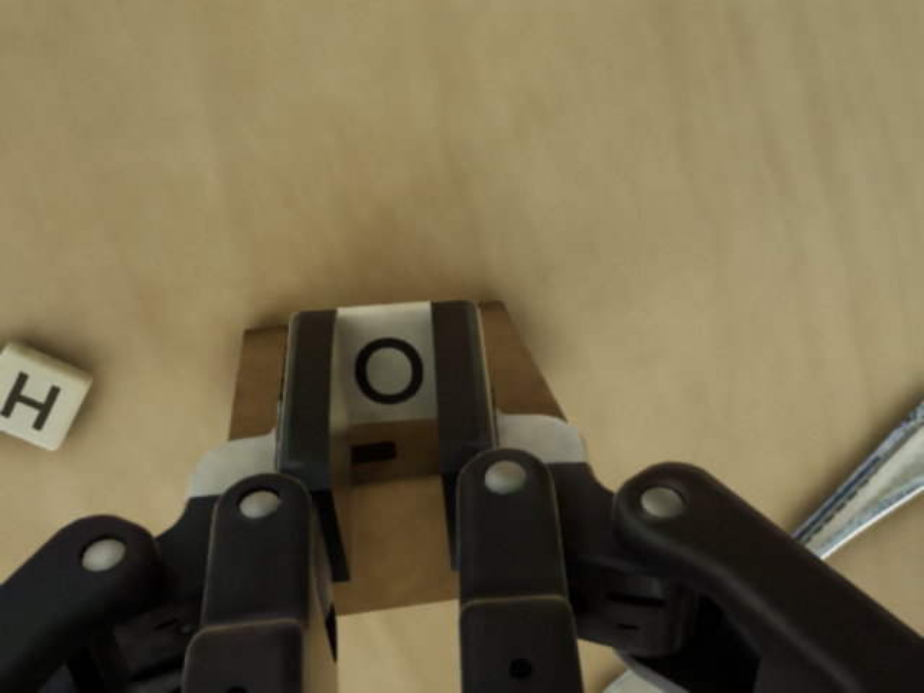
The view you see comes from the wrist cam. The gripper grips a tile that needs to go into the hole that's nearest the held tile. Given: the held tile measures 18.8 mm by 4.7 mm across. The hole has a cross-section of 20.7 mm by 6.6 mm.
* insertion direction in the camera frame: [0.07, 0.93, 0.37]
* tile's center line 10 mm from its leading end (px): (388, 360)
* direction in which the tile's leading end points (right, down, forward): [0.07, 0.93, 0.36]
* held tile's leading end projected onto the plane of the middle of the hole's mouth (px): (396, 445)
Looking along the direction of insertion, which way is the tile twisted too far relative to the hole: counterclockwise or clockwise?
clockwise
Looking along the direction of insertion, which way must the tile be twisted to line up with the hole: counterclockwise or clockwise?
counterclockwise
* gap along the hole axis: 5.3 mm
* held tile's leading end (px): (393, 416)
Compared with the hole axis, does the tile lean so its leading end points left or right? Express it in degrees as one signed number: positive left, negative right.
0
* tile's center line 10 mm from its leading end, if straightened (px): (387, 360)
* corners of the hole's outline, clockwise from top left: (270, 456), (395, 440), (398, 458), (269, 475)
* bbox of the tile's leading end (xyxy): [335, 406, 451, 427]
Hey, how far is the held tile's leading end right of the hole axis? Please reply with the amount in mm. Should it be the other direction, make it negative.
10.5
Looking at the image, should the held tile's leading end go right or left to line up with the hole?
left
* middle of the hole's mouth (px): (333, 457)
